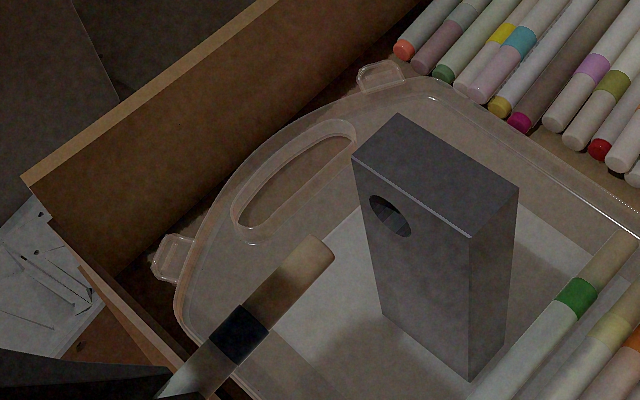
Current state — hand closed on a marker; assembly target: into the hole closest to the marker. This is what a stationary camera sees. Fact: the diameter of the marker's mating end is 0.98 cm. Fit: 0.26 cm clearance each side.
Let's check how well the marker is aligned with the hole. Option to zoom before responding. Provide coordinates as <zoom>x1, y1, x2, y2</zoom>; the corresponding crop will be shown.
<zoom>170, 110, 420, 360</zoom>
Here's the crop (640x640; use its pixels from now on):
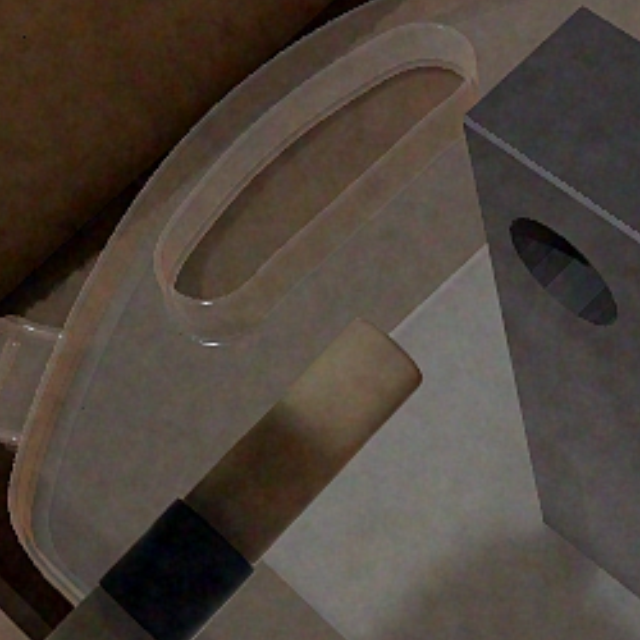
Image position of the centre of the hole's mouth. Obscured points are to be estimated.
(562,272)
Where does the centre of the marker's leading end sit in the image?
(392,346)
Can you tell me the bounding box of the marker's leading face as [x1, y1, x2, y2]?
[358, 314, 427, 379]
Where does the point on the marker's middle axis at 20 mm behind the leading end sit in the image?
(260,488)
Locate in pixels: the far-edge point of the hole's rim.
(544,289)
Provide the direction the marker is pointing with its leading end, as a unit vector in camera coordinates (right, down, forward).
[0.68, -0.71, 0.20]
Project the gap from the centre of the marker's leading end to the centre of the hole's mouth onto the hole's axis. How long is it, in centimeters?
1.83 cm
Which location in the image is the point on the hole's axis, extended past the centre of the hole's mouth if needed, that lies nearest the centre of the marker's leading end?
(443,389)
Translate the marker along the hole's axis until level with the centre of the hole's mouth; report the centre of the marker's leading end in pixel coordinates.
(511,232)
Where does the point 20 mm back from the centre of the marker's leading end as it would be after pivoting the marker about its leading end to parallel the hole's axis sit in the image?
(255,479)
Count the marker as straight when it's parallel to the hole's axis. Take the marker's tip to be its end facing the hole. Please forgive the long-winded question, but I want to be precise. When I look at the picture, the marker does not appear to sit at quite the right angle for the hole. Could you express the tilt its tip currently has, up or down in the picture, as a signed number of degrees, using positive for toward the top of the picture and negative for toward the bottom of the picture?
+3°
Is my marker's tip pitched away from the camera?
No.
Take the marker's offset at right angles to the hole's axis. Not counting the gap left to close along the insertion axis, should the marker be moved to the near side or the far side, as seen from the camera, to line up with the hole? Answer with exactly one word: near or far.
near
